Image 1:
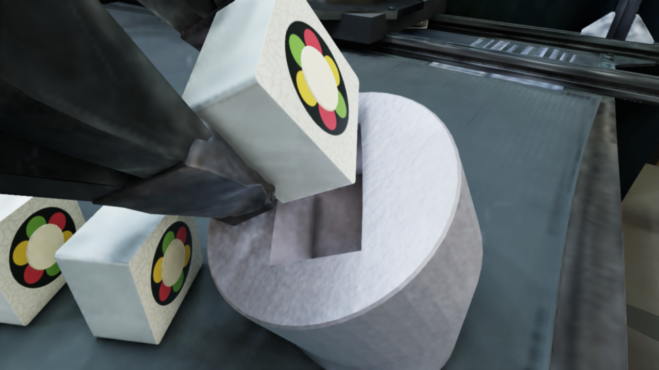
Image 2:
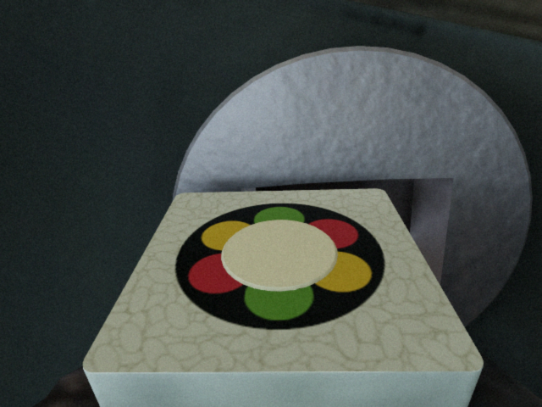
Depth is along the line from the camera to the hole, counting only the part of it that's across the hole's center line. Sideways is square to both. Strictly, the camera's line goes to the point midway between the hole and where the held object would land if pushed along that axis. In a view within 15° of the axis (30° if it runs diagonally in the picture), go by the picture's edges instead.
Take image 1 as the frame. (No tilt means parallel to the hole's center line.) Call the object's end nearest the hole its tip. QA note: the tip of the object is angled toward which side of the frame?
Right

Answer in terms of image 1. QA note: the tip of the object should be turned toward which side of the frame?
Left

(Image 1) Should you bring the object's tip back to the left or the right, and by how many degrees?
The left, 6°

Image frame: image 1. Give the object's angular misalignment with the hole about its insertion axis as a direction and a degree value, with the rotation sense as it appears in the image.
clockwise 3 deg

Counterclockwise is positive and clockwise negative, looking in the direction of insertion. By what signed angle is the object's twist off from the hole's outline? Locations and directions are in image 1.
-3°

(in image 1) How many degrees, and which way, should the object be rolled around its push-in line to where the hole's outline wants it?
3° counterclockwise.

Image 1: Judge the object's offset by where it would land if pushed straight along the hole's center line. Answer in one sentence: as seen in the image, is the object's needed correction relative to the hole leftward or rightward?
Its needed correction is leftward.

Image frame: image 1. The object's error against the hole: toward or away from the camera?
Away

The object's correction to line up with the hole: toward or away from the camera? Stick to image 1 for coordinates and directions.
Toward

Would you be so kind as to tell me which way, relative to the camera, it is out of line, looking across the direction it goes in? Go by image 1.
Away from the camera
